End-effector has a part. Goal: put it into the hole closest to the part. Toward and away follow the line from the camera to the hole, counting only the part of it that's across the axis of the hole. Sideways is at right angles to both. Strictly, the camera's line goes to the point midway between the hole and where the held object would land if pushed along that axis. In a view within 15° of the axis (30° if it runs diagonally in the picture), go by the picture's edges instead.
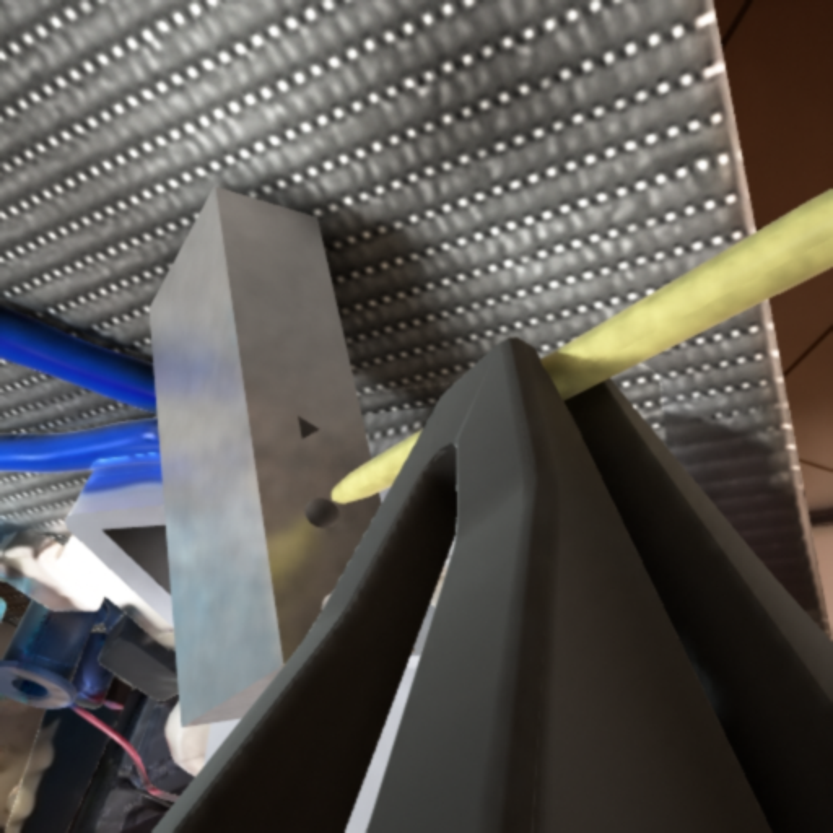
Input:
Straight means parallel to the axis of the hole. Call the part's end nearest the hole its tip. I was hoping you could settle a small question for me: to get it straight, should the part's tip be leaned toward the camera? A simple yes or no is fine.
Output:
Yes
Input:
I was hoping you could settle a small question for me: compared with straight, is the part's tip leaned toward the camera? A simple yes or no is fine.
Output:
No
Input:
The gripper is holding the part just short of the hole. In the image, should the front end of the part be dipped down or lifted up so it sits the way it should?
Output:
down
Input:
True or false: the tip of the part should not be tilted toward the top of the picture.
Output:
True
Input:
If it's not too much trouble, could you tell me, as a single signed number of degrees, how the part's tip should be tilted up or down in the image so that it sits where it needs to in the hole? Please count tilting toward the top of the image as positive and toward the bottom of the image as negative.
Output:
-6°
